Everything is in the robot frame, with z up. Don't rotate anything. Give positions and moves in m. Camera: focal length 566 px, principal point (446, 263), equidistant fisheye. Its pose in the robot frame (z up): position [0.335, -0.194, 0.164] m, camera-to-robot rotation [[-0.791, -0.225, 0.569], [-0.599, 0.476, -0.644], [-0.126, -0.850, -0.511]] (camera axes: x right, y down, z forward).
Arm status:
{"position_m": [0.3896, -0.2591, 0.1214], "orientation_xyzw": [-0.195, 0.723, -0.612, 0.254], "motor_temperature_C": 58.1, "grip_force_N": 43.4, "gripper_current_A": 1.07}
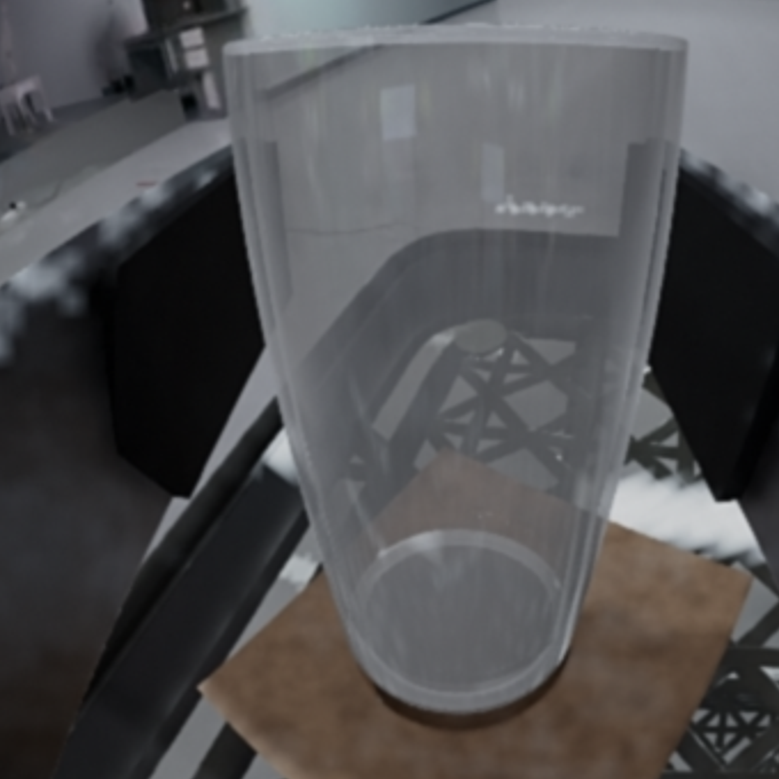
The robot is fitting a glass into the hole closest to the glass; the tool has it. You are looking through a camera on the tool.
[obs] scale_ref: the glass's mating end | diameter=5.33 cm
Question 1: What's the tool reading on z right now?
0.1214 m
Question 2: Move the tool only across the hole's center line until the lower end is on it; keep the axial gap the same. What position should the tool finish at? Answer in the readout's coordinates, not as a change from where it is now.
[0.3899, -0.2591, 0.1214]
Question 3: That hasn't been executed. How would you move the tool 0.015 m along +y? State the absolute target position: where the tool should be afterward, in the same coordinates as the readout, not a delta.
[0.3896, -0.2441, 0.1214]
